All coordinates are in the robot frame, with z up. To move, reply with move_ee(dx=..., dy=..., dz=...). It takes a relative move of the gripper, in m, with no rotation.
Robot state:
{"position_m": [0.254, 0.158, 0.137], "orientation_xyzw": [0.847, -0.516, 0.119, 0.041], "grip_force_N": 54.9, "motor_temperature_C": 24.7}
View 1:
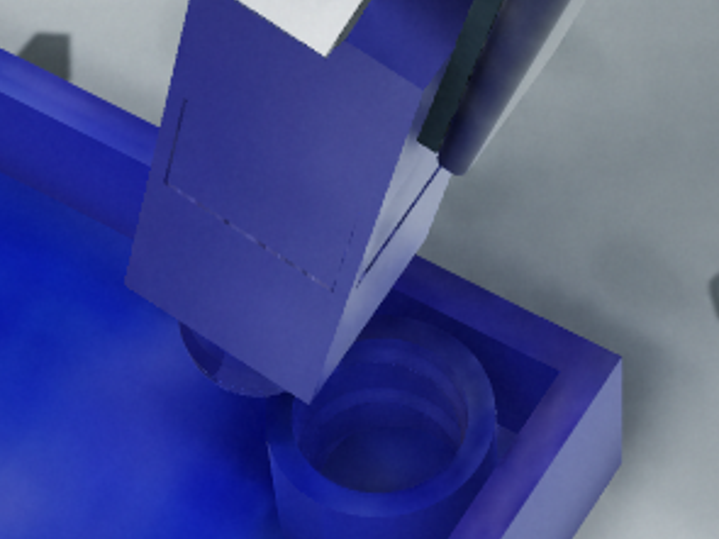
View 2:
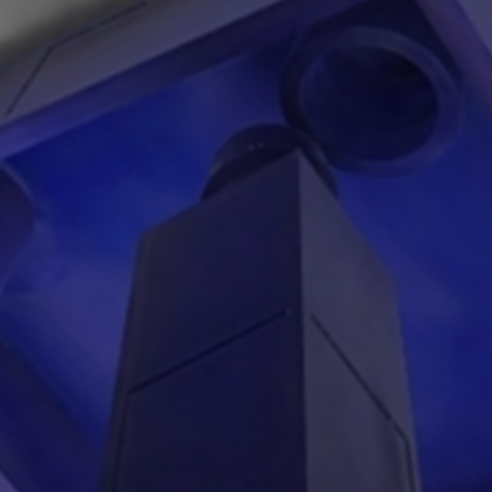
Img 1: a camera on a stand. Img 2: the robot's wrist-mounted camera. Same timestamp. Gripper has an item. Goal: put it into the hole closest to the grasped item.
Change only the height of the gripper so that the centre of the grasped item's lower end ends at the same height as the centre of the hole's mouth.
move_ee(dx=0.000, dy=0.000, dz=-0.008)
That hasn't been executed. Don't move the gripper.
move_ee(dx=0.000, dy=0.000, dz=0.000)
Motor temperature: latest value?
24.7 C
